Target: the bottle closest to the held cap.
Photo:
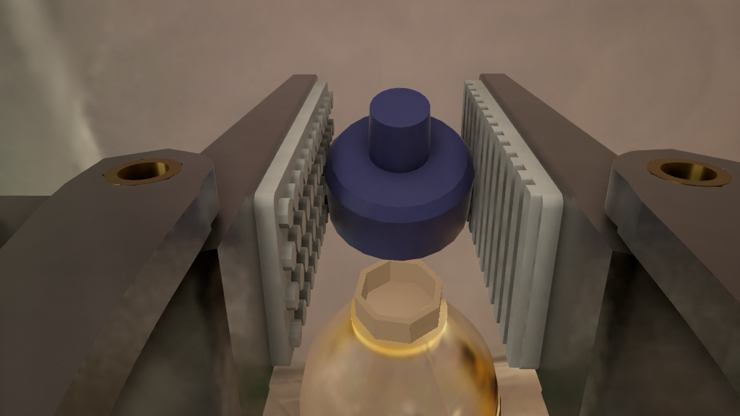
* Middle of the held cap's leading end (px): (398, 202)
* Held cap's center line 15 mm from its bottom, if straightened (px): (397, 131)
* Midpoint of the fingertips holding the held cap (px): (397, 139)

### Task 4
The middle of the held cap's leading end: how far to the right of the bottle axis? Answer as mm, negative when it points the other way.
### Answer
-0.1
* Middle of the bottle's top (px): (399, 288)
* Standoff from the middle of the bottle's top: 28.8 mm

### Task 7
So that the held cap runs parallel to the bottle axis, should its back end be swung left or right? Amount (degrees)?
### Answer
1° left
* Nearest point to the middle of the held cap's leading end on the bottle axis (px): (398, 185)
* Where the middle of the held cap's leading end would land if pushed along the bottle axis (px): (398, 306)

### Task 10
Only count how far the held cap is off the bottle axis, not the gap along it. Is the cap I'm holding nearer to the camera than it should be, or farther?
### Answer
It's nearer than it should be.

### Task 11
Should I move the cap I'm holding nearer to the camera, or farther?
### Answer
I should move it farther.
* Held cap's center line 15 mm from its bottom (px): (399, 141)

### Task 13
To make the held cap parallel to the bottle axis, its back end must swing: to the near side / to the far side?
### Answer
Far side

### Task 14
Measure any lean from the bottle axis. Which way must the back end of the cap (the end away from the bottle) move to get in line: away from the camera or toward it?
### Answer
Away from the camera
